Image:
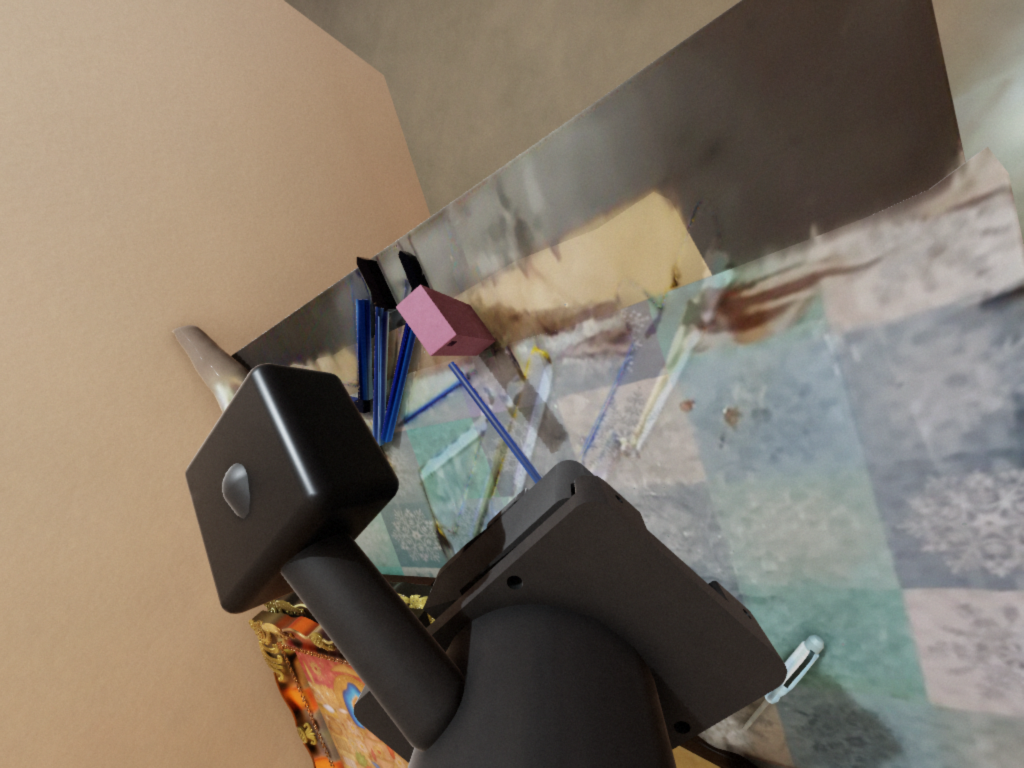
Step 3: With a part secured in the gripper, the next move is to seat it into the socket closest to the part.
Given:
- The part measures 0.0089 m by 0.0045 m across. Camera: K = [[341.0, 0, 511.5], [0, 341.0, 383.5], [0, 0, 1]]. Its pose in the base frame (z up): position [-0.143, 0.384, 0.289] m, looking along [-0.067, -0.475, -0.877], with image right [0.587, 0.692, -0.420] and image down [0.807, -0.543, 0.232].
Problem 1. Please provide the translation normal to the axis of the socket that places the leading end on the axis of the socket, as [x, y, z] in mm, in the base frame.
[0.0, 3.4, -9.9]

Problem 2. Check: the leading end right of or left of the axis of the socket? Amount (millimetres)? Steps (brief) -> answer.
Leading end at (452, 365), socket at (451, 343)
Gap along the axis ≈ 14.7 mm
Pushed straight in, it lands at (440, 348)
Its miss has a component of 11.9 px left
Scale that way ≈ 1.44 px/mm
Offset = 11.9 / 1.44 = 8.3 mm
Answer: Left, 8.3 mm

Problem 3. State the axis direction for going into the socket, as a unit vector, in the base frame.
[-1.00, 0.00, 0.00]

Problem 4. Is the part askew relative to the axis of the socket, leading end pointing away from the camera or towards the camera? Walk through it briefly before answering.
If it were straight, the part would be seen about 78° from end-on
It's seen about 55° from end-on
Its back end leans 78 - 55 = 23° towards the camera, so its leading end points away from the camera
Answer: Away

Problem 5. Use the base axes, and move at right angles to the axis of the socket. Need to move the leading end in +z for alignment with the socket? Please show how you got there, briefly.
Move right ≈ 8.3 mm, along [0.00, 0.83, -0.55]
Move away from the camera ≈ 6.4 mm, along [0.00, -0.55, -0.83]
z: 8.3 × -0.55 + 6.4 × -0.83 = -9.9 mm
Answer: No

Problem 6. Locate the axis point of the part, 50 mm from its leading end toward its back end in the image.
(492, 418)

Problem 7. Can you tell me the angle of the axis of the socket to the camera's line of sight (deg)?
75°

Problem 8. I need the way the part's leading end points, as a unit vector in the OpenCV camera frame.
[-0.57, -0.69, 0.45]

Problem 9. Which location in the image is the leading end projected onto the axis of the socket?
(463, 360)
